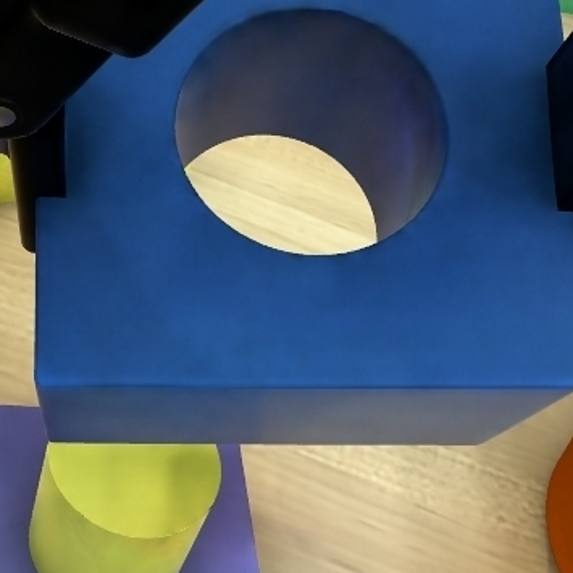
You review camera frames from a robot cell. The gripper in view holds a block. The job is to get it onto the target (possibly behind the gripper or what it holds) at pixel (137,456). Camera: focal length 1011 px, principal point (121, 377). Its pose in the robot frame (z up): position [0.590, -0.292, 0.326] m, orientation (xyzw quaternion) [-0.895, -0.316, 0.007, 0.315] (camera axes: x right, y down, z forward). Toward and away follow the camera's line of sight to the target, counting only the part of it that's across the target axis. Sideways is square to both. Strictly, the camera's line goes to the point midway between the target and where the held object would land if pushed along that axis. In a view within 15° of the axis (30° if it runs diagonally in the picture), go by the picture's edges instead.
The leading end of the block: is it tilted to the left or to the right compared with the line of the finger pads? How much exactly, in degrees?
1 degree right
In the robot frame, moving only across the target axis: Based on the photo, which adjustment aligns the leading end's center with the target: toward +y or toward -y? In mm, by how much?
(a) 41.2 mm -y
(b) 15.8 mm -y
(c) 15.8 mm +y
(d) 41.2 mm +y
b
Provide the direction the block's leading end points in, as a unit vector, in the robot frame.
[-0.08, 0.37, -0.92]
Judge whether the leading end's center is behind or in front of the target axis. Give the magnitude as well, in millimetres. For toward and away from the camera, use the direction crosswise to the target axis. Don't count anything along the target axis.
14.6 mm behind
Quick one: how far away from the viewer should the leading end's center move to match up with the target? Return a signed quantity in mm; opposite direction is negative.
-14.6
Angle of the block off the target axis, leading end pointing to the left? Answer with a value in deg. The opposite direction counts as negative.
-1
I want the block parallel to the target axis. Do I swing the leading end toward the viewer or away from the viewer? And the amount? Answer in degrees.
22 degrees toward
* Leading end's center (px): (265, 233)
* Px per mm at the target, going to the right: 4.6
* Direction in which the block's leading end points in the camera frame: [-0.03, 0.25, 0.97]
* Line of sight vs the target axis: 33 degrees
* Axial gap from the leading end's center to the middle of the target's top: 60.1 mm
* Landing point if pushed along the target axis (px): (184, 416)
